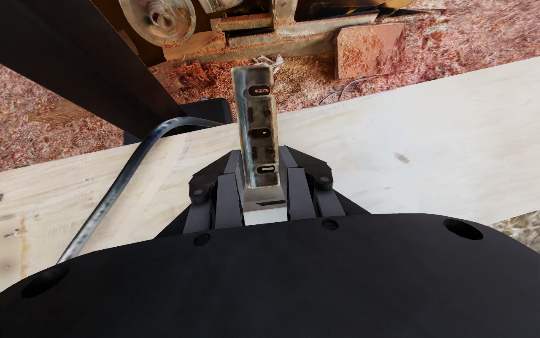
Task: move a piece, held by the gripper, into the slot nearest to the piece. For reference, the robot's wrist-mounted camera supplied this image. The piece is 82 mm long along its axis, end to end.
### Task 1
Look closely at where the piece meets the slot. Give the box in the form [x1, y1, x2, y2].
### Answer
[140, 0, 360, 220]
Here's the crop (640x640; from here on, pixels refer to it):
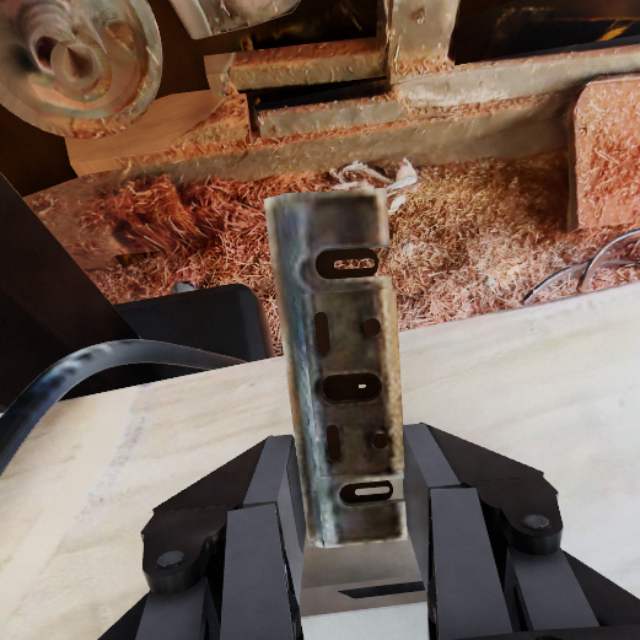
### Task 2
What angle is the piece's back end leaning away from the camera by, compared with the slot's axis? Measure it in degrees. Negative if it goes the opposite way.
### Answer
1
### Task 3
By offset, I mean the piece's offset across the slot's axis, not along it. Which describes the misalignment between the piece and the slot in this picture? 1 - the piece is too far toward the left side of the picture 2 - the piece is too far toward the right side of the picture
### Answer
1
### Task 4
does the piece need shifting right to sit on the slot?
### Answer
yes
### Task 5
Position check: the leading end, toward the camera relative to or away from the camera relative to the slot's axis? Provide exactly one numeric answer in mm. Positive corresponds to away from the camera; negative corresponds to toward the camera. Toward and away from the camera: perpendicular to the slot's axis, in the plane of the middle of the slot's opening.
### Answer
-2.2
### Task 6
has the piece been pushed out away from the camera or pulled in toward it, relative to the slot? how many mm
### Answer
pulled in toward the camera, 2.2 mm
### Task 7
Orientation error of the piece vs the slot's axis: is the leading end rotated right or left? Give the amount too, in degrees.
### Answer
1° left
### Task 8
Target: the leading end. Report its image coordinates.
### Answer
[358, 542]
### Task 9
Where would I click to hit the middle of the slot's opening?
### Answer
[388, 589]
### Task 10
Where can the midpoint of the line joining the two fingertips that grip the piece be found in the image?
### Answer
[351, 479]
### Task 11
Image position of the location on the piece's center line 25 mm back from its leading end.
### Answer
[349, 451]
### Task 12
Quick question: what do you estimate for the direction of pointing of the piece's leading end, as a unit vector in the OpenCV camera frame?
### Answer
[0.07, 0.95, 0.31]
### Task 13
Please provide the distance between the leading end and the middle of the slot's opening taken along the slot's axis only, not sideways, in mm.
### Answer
16.6
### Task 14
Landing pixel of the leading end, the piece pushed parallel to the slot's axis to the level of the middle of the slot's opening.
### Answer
[363, 596]
